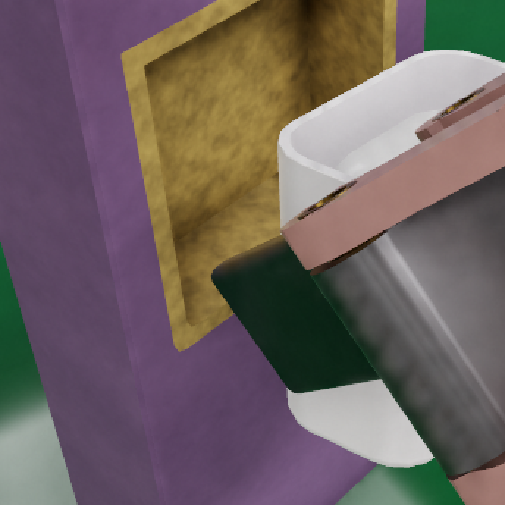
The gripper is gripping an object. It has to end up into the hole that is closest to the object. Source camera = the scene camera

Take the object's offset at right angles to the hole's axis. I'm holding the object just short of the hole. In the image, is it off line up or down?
down
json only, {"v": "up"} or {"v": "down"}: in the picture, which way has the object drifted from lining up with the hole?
{"v": "down"}
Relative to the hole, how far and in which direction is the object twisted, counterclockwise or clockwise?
It's twisted 9° clockwise.
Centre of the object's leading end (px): (351, 226)
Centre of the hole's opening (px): (283, 136)
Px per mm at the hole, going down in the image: 6.5
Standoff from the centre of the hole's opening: 17.7 mm
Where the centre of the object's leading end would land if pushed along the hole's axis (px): (264, 175)
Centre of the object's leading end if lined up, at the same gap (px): (371, 186)
